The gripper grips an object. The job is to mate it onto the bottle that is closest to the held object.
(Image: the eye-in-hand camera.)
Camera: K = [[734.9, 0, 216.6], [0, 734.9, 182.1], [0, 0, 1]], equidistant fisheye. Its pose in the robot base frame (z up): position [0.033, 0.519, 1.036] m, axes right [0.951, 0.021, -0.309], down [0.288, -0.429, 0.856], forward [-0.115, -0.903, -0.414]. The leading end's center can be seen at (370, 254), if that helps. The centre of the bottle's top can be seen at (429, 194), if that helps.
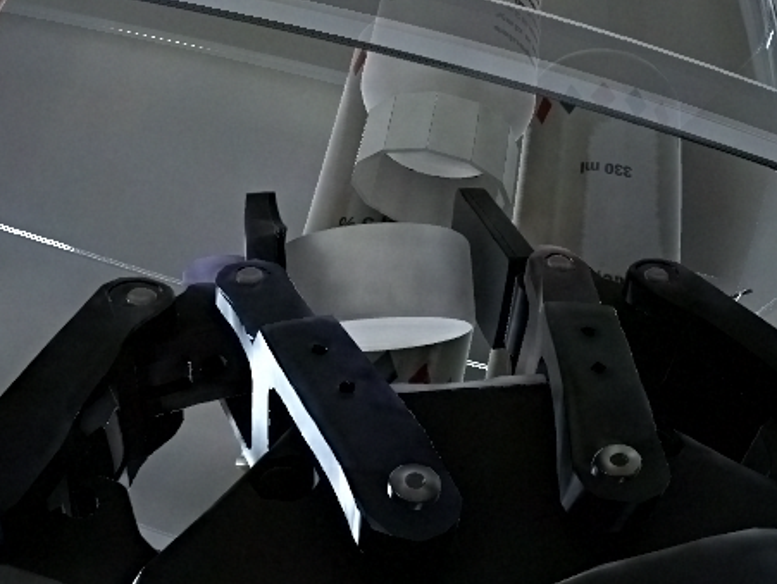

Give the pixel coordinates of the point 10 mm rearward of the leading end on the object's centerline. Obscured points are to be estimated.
(373, 298)
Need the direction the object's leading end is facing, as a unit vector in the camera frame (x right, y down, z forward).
[0.00, -0.93, 0.37]
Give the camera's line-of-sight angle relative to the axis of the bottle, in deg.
62
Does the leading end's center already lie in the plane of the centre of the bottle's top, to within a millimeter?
No
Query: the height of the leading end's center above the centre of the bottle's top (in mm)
17.8
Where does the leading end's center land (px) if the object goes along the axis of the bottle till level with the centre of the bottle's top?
(387, 185)
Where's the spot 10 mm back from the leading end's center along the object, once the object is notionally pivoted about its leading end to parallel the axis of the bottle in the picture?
(359, 295)
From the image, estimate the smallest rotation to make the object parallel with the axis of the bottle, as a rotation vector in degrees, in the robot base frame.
[-3, -18, 0]
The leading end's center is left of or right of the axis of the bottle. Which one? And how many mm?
10.1 mm left
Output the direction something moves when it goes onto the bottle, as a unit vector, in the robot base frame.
[0.00, 0.00, -1.00]
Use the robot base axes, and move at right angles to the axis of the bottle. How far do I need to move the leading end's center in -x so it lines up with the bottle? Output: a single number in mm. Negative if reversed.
-9.9
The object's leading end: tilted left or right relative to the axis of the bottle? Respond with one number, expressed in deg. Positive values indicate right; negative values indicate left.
-17
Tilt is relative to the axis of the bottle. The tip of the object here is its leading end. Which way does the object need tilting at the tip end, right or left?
Right
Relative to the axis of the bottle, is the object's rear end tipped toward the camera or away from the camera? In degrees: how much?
6° away
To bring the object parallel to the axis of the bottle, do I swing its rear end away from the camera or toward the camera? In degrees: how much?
6° toward
